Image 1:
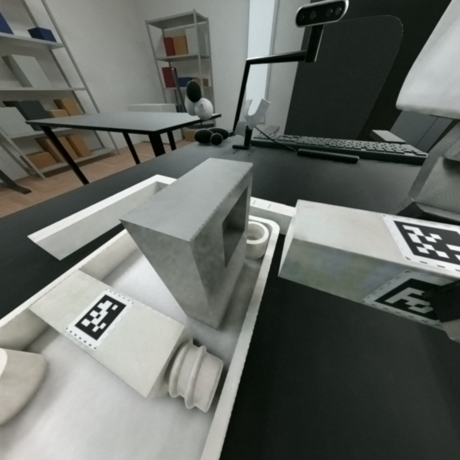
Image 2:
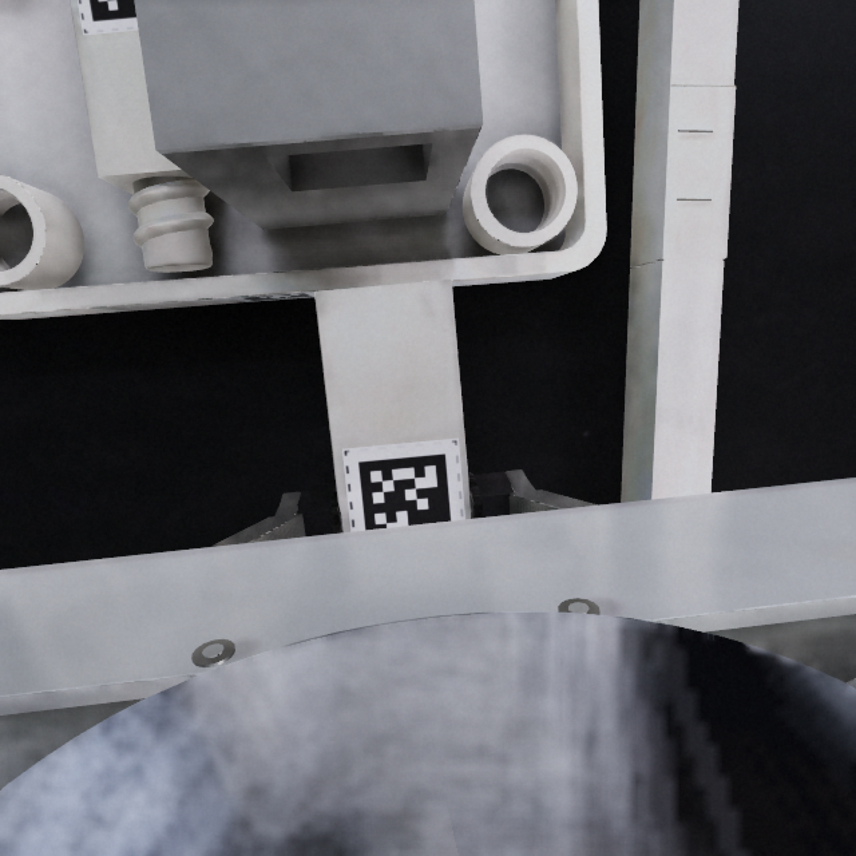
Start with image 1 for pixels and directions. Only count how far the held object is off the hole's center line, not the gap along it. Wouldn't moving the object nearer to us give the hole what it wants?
Yes

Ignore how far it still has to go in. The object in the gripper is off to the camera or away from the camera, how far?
Away from the camera, 4.3 mm.

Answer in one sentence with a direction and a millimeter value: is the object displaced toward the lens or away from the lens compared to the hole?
It is displaced 4.3 mm away from the lens.

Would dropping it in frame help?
Yes
